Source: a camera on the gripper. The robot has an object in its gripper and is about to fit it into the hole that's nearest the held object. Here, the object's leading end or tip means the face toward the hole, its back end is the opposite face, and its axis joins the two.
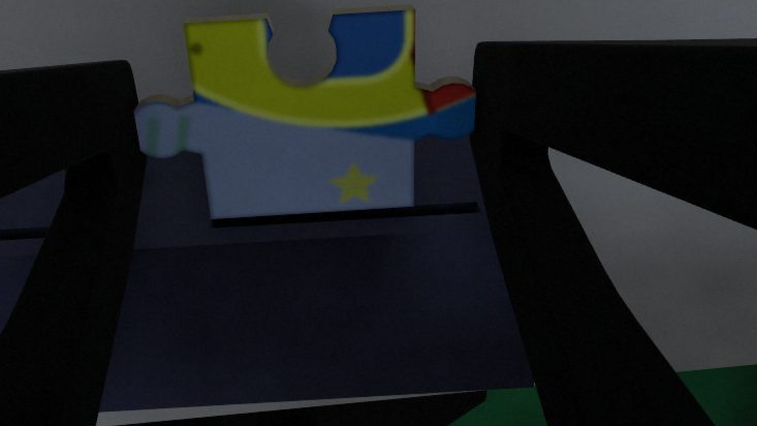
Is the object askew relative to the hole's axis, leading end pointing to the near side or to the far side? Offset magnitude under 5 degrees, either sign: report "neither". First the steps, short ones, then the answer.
Leading end at [312, 208]
20 mm back along its center line: [303, 76]
If it were straight, that would be at [303, 80]
The difference has a component of 3.5 px to the far side
At about 3.02 px/mm, that's 3.5 / 3.02 = 1.2 mm
Its back end leans asin(1.2 / 20) = 3° that way, so its leading end points to the near side
Answer: neither
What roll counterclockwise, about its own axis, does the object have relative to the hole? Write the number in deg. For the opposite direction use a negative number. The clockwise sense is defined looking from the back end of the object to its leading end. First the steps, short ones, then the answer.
Across its leading end, its midline runs from [211, 214] to [412, 201]
Matched to the hole, that would run from [212, 213] to [412, 202]
So it's rolled about 1° counterclockwise
Answer: 1
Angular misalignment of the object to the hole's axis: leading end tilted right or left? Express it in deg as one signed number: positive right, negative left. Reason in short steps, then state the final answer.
Leading end at [312, 208]
20 mm back along its center line: [303, 76]
If it were straight, that would be at [303, 80]
The difference has a component of 0.5 px right
At about 7.65 px/mm, that's 0.5 / 7.65 = 0.1 mm
Its back end leans asin(0.1 / 20) = 0° that way
Answer: 0
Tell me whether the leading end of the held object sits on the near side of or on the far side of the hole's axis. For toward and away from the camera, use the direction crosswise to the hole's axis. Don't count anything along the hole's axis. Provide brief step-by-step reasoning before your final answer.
Leading end at [312, 208], hole at [344, 214]
Gap along the axis ≈ 14.7 mm
Pushed straight in, it lands at [318, 287]
Its miss has a component of 70.5 px to the near side
Scale that way ≈ 3.71 px/mm
Offset = 70.5 / 3.71 = 19.0 mm
Answer: near side
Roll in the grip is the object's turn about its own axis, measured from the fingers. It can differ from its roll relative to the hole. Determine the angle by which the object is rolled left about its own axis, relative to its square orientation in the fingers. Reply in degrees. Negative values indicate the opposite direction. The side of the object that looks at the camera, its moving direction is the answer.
-1
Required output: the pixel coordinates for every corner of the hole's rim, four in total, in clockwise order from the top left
[211, 217], [476, 201], [481, 212], [209, 228]
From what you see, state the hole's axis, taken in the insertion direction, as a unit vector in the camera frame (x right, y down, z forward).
[0.05, 0.88, 0.47]
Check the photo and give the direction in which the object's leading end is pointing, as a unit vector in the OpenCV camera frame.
[0.05, 0.91, 0.42]
